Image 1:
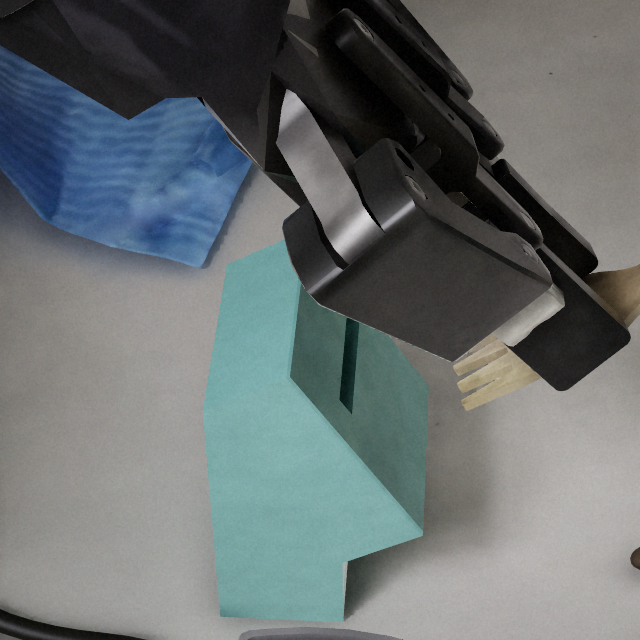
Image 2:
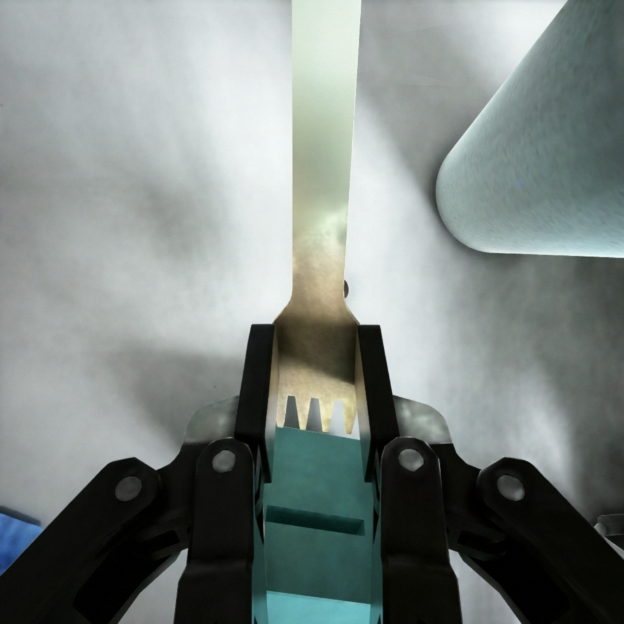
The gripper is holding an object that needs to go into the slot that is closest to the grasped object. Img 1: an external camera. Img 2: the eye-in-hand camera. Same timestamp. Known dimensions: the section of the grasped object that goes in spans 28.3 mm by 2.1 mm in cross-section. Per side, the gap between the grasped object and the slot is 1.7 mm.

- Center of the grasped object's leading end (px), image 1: (457, 379)

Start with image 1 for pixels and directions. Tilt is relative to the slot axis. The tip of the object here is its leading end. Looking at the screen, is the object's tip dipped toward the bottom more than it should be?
Yes

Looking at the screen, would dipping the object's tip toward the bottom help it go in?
No
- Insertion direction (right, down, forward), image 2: [-0.23, 0.82, 0.52]
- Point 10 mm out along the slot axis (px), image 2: (323, 501)
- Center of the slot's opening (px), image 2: (316, 520)
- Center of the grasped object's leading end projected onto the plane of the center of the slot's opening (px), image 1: (397, 402)
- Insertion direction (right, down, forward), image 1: [-0.85, 0.34, 0.41]

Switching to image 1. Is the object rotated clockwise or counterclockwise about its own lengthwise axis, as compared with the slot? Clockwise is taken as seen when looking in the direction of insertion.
Clockwise
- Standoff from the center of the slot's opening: 16.6 mm
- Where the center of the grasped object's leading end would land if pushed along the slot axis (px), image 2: (303, 460)

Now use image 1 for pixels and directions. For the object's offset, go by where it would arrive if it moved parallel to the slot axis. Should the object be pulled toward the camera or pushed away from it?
pulled

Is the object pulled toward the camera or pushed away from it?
pushed

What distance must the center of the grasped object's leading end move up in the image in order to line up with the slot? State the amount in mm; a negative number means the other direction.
+13.8

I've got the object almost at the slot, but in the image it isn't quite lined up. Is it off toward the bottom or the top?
bottom
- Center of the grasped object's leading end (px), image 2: (314, 428)
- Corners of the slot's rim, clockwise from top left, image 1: (347, 305), (359, 320), (352, 414), (339, 399)
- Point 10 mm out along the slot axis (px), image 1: (386, 344)

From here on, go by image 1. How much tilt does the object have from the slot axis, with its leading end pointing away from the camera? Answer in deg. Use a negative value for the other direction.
-11

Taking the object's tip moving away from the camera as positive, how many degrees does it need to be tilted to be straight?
11°
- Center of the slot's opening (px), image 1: (349, 358)
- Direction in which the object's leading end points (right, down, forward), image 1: [-0.86, 0.46, 0.22]

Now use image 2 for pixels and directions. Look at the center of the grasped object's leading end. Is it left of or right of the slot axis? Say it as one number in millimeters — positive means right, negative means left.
-10.7

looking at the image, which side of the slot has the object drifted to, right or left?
left
